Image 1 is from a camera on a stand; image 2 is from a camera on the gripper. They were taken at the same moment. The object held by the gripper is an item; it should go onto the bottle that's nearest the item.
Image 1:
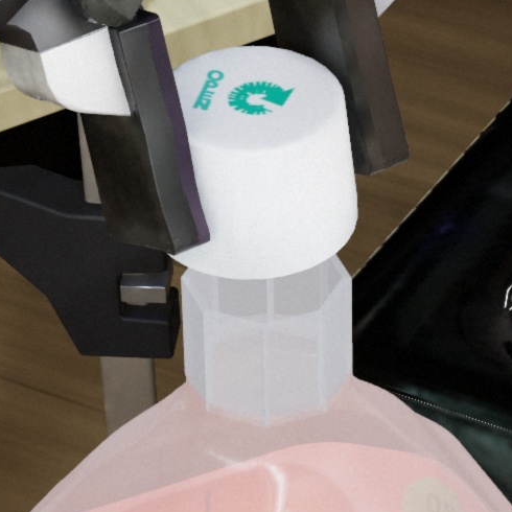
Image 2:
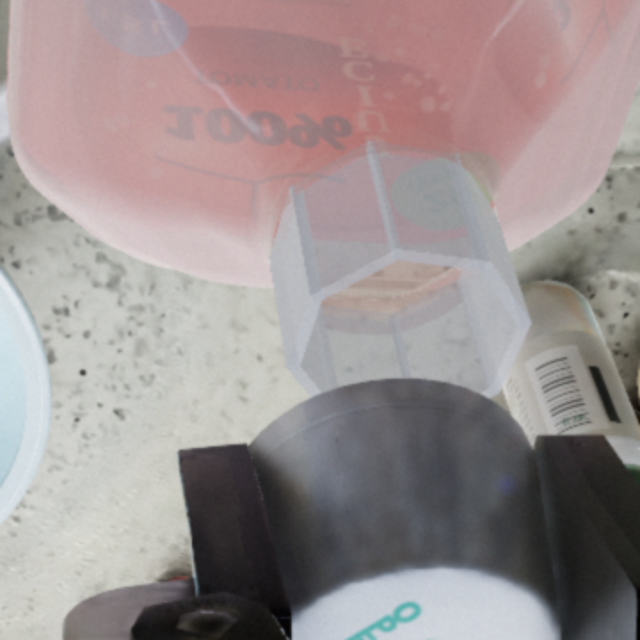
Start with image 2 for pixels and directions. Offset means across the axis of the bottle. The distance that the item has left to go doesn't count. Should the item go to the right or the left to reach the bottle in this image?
The right

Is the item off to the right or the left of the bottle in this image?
The left

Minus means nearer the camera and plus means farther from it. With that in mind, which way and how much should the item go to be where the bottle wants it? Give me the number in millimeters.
-4 mm
